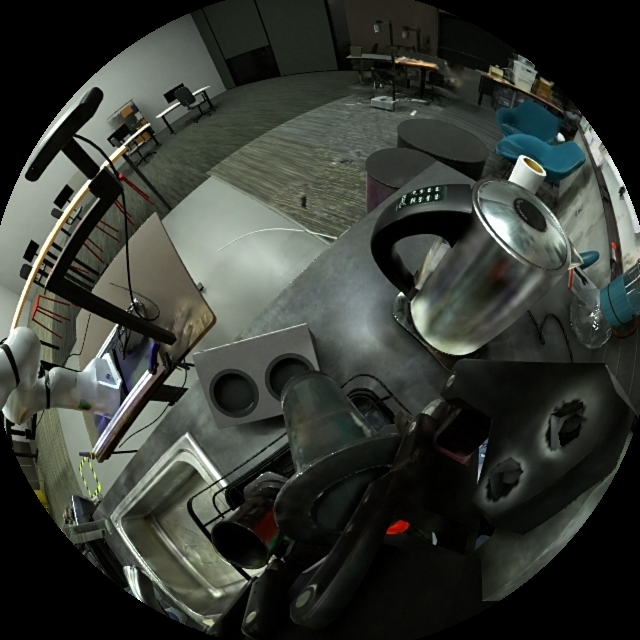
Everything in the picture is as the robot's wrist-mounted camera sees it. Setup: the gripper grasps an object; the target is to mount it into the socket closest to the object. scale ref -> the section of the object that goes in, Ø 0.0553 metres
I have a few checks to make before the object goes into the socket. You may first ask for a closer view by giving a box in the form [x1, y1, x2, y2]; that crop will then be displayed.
[220, 330, 440, 550]
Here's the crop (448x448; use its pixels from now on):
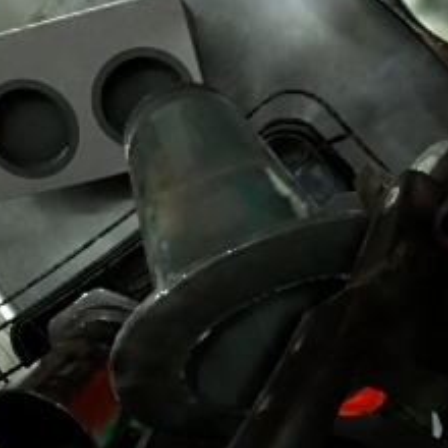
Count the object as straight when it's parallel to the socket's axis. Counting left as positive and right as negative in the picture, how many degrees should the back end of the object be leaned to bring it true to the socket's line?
3°
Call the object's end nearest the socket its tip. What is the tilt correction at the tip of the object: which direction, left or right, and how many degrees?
Right, 3°
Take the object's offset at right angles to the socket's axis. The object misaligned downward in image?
No
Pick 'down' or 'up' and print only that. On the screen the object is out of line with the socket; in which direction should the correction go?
down
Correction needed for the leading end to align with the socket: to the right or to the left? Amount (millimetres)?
left, 13.4 mm
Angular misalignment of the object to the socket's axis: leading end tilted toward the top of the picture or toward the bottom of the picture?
up
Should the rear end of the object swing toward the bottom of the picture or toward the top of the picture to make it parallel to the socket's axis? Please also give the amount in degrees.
up, 7 degrees
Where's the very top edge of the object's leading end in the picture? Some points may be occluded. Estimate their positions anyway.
(186, 80)
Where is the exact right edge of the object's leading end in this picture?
(244, 133)
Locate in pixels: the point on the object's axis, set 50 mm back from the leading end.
(213, 199)
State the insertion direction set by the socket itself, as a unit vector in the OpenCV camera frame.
[-0.17, 0.00, 0.98]
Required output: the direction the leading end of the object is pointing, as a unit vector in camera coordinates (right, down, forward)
[-0.23, -0.12, 0.97]
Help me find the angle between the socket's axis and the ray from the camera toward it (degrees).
15 degrees
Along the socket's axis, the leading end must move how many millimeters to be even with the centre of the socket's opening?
Unclear at this size: about 84 to 114 mm. A closer look would settle it.
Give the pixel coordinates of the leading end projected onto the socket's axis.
(154, 151)
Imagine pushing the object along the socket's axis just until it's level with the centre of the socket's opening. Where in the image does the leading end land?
(165, 92)
